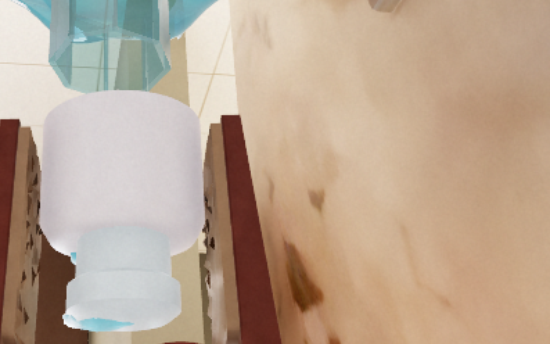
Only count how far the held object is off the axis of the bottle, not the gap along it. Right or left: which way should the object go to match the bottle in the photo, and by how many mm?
Left, 2.4 mm

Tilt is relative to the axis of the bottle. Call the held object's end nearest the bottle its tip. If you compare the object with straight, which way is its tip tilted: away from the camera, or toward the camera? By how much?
Toward the camera, 4 degrees
